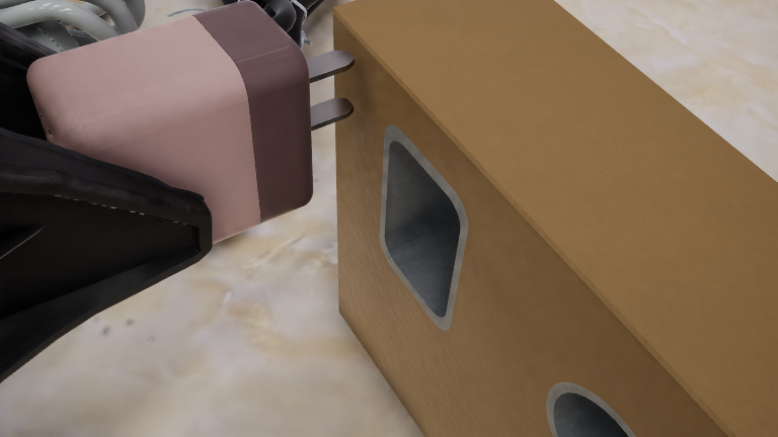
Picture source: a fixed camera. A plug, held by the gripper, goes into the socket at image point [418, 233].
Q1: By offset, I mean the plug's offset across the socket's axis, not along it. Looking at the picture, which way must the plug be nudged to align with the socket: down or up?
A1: Down

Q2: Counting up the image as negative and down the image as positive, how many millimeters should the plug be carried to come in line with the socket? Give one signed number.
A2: +37.0 mm

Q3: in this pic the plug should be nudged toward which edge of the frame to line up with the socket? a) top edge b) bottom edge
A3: b

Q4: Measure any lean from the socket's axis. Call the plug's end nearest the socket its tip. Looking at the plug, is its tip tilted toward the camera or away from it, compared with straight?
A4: away

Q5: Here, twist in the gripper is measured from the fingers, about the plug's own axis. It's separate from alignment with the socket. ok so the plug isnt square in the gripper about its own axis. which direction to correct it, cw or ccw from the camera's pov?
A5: cw

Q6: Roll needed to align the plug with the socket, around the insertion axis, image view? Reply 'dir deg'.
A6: cw 4
